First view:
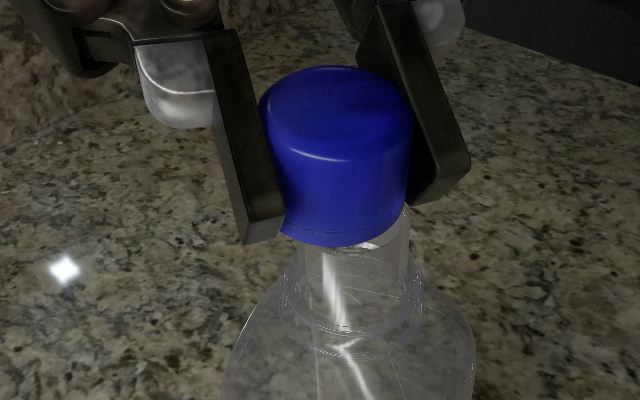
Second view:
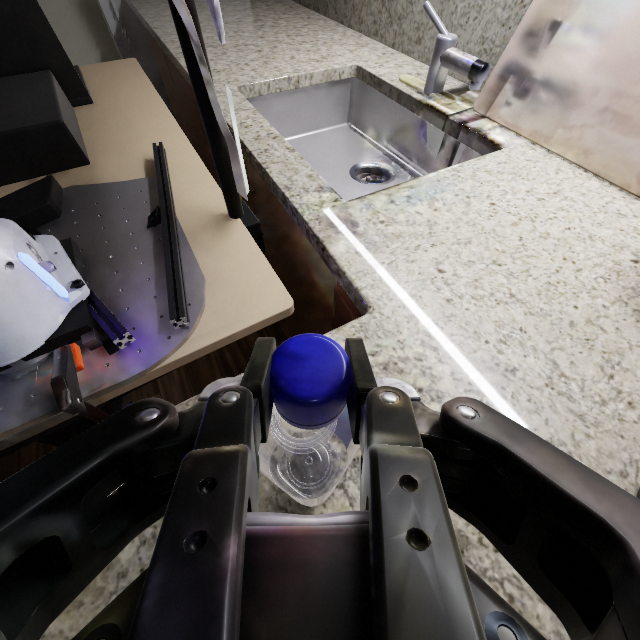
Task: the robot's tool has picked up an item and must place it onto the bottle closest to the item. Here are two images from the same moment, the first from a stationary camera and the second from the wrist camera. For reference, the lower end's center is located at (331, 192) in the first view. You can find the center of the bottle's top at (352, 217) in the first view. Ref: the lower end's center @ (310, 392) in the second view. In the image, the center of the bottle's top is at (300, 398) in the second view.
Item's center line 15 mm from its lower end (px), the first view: (333, 137)
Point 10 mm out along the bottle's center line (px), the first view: (353, 181)
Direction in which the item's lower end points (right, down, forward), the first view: [-0.02, 0.71, 0.71]
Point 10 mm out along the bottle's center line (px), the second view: (299, 390)
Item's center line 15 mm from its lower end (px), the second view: (309, 374)
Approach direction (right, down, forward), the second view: [-0.01, 0.56, 0.83]
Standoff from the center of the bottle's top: 8.1 mm
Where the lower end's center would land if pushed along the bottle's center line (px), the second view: (311, 399)
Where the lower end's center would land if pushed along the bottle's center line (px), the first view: (331, 222)
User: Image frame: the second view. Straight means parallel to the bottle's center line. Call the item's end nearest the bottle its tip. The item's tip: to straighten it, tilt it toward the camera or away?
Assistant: Away, by 6.1°.
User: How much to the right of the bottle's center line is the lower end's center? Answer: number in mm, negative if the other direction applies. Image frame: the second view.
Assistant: 4.7
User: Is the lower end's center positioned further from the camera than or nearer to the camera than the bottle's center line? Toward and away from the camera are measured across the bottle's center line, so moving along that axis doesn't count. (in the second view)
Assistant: Nearer
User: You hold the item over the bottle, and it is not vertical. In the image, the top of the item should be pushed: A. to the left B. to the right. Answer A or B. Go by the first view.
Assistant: A
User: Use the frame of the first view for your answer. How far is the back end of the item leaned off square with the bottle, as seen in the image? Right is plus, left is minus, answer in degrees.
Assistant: 2.3°
